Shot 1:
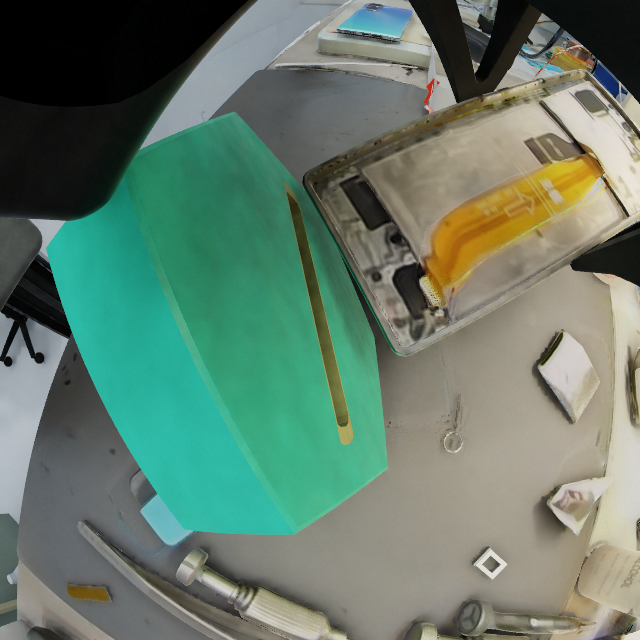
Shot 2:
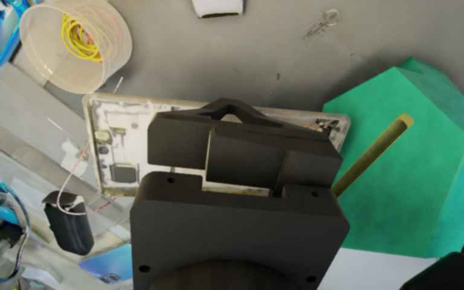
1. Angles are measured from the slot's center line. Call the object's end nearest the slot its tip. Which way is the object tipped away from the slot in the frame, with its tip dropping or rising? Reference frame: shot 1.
dropping
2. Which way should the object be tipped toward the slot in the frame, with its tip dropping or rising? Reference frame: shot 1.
rising
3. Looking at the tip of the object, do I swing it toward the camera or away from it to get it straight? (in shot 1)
Away
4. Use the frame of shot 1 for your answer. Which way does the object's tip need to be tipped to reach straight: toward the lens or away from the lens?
Away from the lens, by 12°.
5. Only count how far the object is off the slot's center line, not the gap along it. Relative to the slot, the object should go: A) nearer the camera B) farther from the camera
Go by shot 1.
A
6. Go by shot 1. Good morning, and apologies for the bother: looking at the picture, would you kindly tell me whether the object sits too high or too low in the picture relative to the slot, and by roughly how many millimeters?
Too high, by 6 mm
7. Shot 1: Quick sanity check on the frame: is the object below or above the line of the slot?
Above
